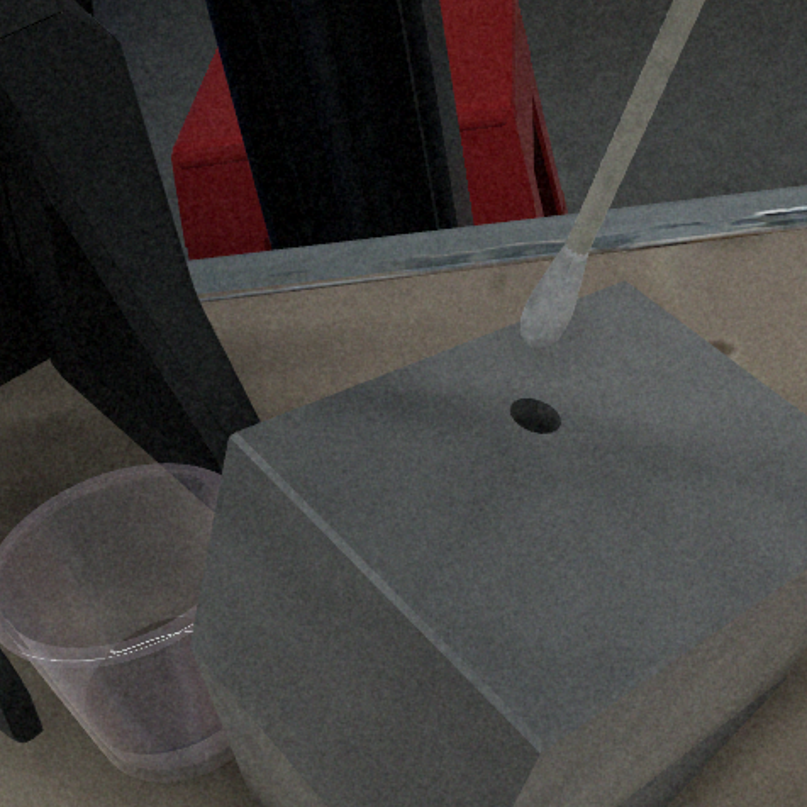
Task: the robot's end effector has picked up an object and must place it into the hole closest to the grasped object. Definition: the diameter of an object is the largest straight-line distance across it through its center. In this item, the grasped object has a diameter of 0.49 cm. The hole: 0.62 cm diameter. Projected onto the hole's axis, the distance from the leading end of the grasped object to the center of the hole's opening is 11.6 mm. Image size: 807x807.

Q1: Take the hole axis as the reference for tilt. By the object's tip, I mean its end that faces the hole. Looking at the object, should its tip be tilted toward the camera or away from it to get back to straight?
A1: toward

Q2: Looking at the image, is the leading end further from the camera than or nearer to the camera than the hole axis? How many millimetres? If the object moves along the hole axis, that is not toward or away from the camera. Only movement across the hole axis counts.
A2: Nearer, 3.9 mm

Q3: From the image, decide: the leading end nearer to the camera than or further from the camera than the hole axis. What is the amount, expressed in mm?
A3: Nearer, 3.9 mm

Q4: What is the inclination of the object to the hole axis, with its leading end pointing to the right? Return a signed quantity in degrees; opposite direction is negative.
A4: -3

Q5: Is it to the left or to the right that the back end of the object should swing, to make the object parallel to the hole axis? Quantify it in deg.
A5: Left, 3°

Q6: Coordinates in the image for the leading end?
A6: [532, 346]

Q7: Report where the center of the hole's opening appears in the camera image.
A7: [535, 415]

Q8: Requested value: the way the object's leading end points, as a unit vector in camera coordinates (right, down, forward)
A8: [-0.23, 0.64, 0.73]

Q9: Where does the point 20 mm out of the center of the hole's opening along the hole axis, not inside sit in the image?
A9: [591, 275]

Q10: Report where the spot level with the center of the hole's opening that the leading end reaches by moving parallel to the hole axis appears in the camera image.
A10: [502, 425]
